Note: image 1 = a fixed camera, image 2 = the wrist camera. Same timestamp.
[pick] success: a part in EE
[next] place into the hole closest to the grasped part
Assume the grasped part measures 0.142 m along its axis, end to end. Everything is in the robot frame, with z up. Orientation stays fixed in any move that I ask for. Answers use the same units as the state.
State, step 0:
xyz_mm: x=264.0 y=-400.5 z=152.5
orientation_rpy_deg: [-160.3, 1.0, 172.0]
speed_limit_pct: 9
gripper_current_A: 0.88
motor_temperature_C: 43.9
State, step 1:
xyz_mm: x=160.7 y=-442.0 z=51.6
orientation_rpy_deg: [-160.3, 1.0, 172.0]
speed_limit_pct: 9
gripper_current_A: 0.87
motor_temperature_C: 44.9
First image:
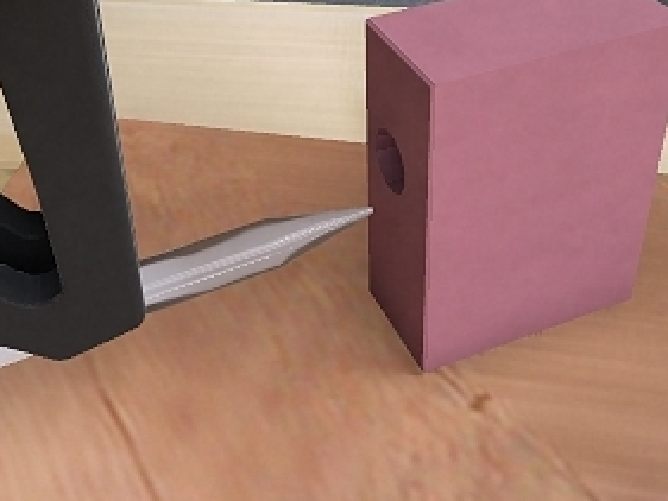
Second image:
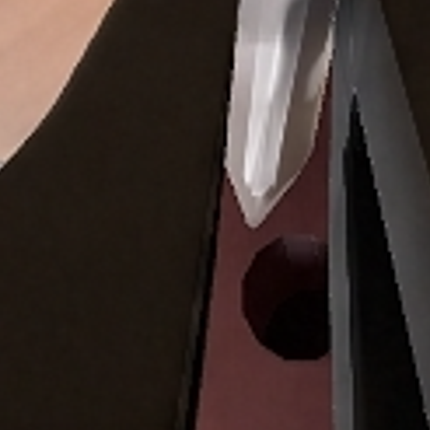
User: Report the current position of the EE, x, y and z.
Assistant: x=160.7 y=-442.0 z=51.6
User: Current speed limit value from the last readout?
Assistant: 9%
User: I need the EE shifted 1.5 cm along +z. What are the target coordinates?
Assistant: x=160.7 y=-442.0 z=66.6
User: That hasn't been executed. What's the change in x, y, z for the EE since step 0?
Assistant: x=-103.3 y=-41.5 z=-100.9
